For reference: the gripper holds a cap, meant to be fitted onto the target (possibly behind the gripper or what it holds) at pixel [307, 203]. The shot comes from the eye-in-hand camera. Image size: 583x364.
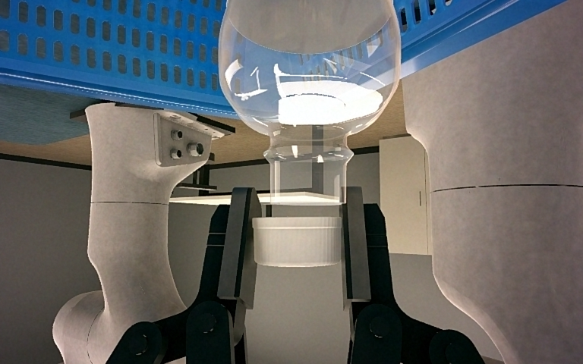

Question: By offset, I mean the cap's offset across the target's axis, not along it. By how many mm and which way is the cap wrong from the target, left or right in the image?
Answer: 3.6 mm left
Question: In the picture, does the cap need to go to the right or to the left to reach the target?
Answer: It needs to go to the right.
